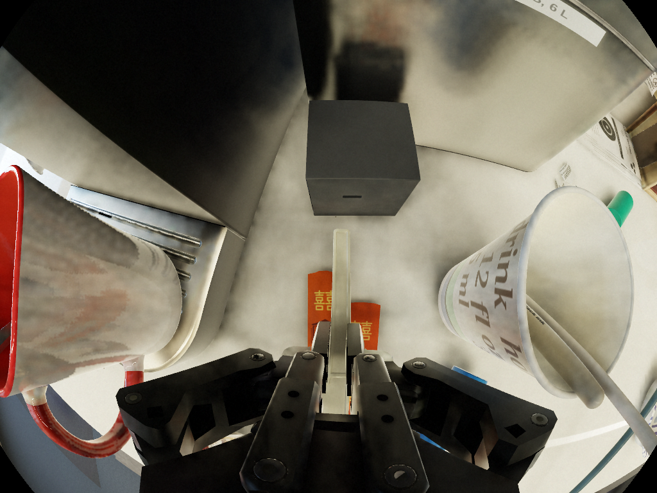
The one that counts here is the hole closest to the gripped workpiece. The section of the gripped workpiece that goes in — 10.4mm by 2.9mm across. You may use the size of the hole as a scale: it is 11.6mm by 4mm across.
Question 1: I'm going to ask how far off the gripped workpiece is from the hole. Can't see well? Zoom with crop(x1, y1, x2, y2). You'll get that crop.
crop(270, 180, 400, 310)
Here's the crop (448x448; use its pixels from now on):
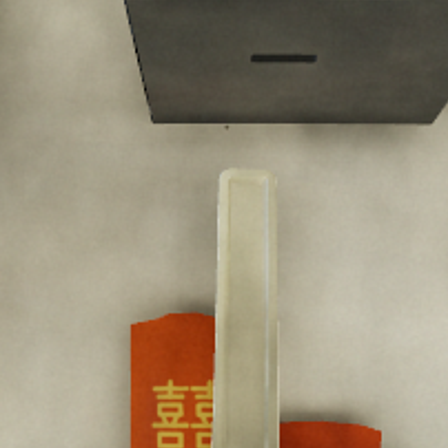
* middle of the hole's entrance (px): (284, 58)
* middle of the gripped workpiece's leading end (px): (247, 171)
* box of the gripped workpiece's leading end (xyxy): [219, 168, 276, 174]
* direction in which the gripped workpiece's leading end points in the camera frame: [0.02, -0.98, 0.22]
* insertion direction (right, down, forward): [0.00, -0.98, 0.20]
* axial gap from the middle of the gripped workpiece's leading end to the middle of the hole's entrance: 21.0 mm
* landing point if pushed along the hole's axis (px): (246, 55)

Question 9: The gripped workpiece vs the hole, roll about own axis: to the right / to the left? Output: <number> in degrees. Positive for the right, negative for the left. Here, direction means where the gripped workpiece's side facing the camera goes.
1

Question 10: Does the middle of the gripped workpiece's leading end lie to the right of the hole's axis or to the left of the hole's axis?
left
